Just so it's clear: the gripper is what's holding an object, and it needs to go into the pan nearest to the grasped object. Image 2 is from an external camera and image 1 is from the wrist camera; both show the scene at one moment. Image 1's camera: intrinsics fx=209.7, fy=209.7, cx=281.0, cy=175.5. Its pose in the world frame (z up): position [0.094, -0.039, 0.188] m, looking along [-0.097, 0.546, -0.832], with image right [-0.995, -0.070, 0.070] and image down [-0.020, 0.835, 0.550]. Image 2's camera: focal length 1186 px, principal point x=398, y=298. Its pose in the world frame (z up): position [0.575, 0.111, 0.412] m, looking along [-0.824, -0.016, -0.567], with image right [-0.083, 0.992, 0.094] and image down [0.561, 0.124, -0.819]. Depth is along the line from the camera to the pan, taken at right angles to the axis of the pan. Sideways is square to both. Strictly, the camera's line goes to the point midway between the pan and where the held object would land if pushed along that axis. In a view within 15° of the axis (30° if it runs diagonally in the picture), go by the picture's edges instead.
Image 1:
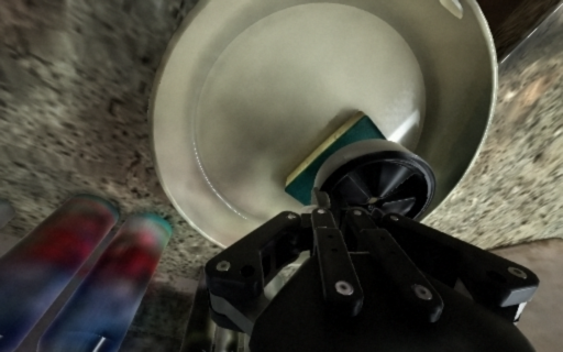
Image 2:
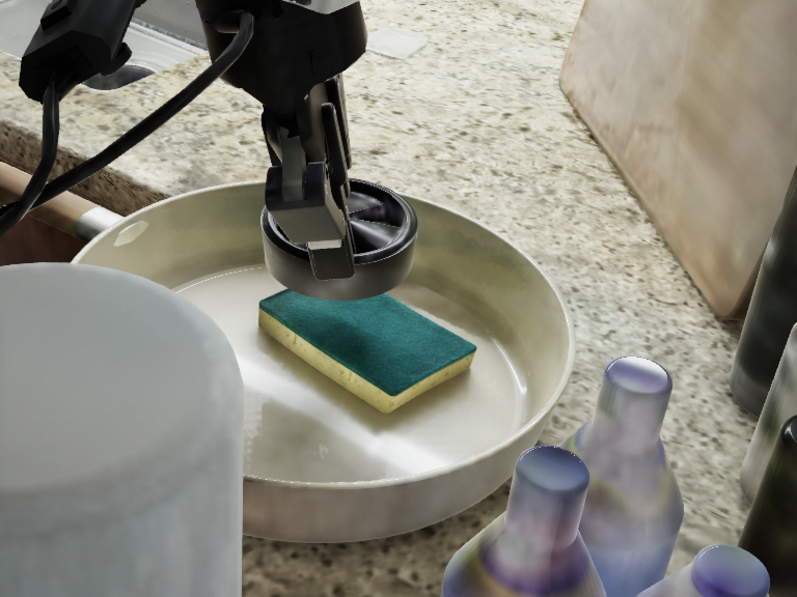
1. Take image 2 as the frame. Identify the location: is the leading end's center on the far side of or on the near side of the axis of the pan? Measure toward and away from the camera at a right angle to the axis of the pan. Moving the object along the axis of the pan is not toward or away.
far side

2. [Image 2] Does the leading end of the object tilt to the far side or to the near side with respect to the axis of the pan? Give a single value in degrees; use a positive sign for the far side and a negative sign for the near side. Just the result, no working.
1.3

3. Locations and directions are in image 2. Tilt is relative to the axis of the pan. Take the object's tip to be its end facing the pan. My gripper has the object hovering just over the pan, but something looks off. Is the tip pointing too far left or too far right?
Too far right.

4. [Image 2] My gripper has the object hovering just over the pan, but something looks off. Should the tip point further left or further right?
Further left.
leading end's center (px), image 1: x=363, y=183
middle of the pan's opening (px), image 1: x=322, y=170
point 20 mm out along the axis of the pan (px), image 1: x=328, y=182
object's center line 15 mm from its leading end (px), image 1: x=370, y=193
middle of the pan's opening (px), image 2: x=318, y=305
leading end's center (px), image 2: x=338, y=256
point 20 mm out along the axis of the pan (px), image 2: x=320, y=275
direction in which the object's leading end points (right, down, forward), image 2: [-0.06, 0.81, 0.59]
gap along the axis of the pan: 10.9 mm
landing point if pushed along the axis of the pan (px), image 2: x=337, y=272
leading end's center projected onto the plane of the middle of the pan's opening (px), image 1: x=359, y=176

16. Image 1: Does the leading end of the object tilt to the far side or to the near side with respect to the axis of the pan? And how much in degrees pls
2.3° to the far side

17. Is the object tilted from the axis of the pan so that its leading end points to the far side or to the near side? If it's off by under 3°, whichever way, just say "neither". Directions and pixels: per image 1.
neither
